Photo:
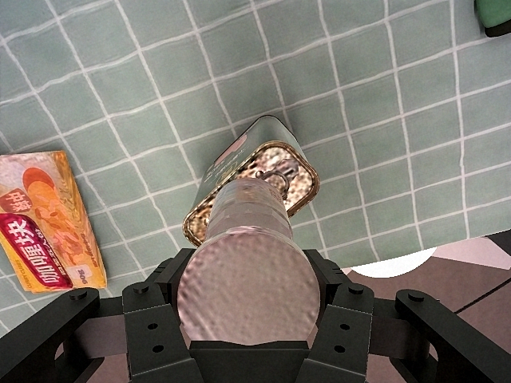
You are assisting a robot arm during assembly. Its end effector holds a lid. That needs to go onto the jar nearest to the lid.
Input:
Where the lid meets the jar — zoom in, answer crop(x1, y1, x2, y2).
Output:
crop(110, 83, 410, 383)
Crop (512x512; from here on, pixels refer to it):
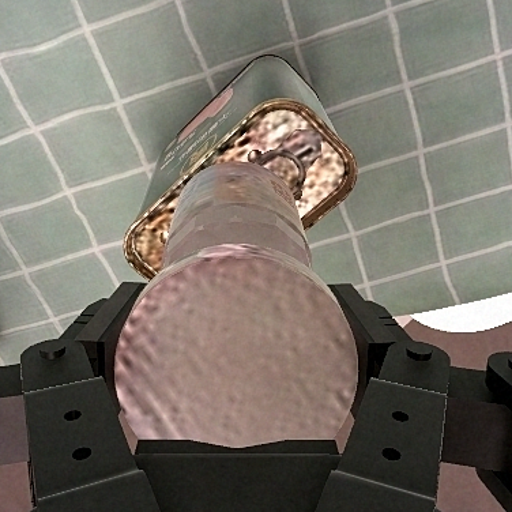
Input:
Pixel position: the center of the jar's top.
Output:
(236, 285)
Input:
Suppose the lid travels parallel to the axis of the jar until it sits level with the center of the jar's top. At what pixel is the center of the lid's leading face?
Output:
(236, 259)
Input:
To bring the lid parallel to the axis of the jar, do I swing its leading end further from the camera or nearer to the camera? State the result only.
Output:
Nearer
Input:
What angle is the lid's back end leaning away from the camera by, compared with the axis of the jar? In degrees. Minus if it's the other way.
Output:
-16.0
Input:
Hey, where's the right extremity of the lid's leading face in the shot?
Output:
(349, 351)
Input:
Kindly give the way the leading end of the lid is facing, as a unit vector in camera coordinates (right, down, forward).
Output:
[-0.02, -0.16, 0.99]
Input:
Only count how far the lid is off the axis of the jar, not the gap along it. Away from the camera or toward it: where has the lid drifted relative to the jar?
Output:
Toward it
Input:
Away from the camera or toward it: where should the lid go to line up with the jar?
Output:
Away from it
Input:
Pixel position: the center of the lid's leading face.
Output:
(236, 352)
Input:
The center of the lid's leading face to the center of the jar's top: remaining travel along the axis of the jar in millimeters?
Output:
41 mm
